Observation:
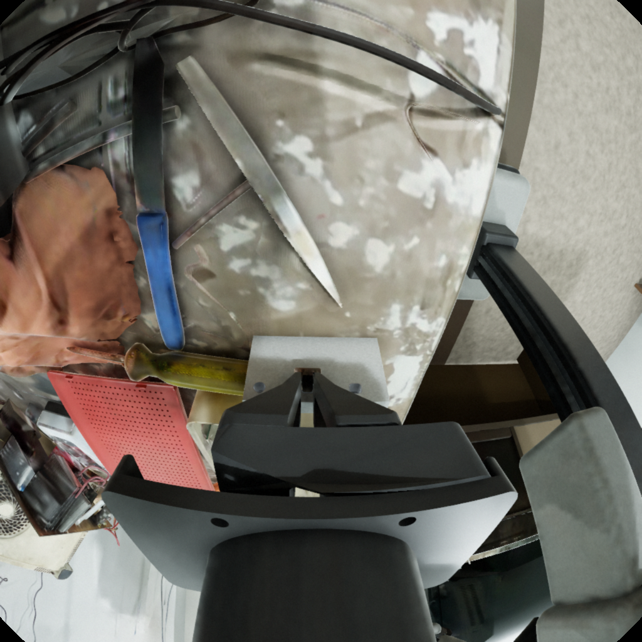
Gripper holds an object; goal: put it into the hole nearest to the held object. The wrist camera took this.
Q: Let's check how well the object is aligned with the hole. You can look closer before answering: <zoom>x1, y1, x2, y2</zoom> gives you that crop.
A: <zoom>280, 330, 380, 430</zoom>
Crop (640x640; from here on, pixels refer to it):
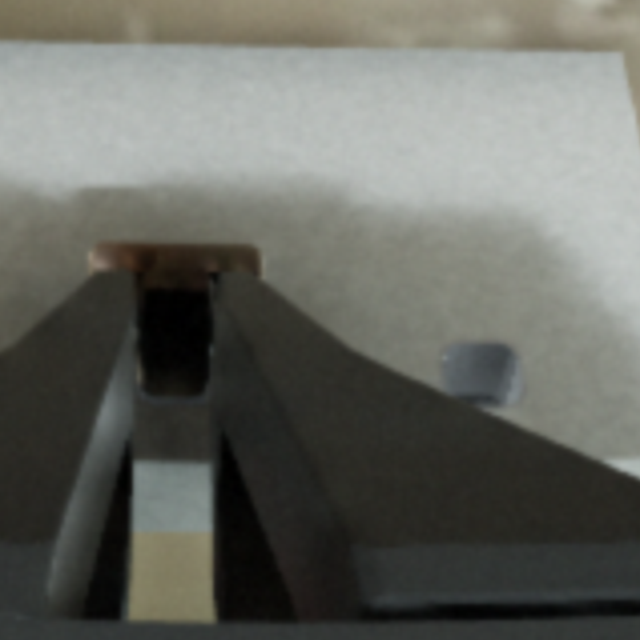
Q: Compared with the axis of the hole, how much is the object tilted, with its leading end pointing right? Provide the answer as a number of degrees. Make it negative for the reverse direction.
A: 0
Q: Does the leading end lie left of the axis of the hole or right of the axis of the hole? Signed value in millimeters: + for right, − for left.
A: -0.2
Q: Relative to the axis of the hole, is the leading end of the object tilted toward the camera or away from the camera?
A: Toward
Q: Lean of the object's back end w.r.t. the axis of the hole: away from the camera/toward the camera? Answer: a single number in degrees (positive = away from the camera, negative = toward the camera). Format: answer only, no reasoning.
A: 7
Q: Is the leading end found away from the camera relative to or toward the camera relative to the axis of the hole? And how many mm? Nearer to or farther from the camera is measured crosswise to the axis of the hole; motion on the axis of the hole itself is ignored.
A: 5.0 mm toward
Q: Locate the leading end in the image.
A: (172, 378)
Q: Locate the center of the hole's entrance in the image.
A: (174, 373)
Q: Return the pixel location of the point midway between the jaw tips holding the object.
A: (173, 335)
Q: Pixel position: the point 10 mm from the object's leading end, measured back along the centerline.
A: (175, 297)
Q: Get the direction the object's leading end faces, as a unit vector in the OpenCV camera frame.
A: [-0.06, 0.81, 0.58]
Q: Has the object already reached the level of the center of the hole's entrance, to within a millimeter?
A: No
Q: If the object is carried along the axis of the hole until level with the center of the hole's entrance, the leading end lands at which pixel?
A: (171, 419)
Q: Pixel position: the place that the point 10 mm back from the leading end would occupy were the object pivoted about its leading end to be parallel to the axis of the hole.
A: (175, 309)
